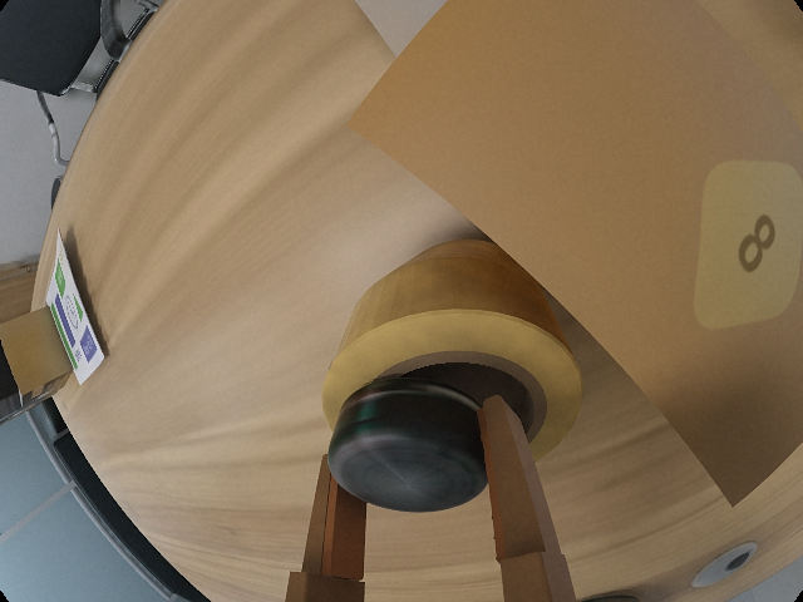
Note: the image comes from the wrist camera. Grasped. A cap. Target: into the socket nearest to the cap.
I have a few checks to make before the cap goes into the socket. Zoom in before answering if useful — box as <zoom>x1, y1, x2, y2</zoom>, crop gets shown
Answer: <zoom>260, 142, 720, 602</zoom>
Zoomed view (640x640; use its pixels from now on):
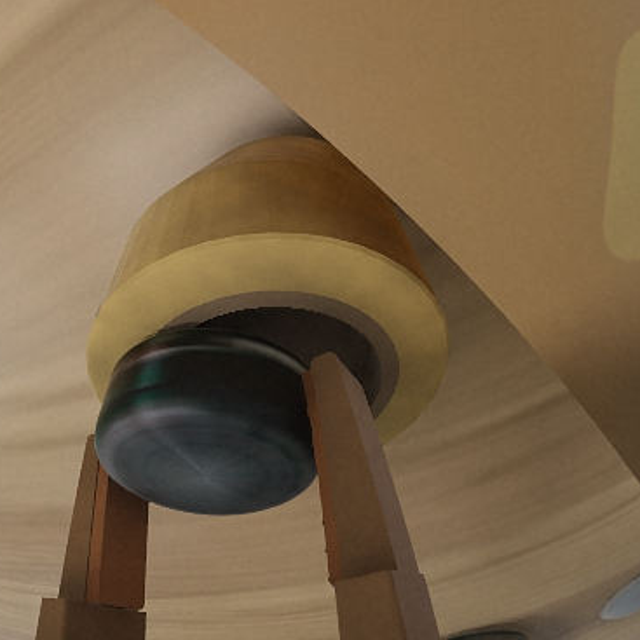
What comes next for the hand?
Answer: Shift the cap 10.4 mm right and 1.7 mm to the near side. Then push it straight in.
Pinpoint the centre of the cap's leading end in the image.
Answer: [214, 402]
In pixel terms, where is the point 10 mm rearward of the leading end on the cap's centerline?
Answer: [210, 445]
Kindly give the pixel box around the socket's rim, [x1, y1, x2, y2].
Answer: [156, 306, 381, 451]
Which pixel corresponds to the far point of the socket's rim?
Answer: [262, 451]
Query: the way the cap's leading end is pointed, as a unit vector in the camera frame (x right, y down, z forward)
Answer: [0.11, -0.50, 0.86]
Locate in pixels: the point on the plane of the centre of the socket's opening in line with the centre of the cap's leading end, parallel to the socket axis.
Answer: [215, 396]
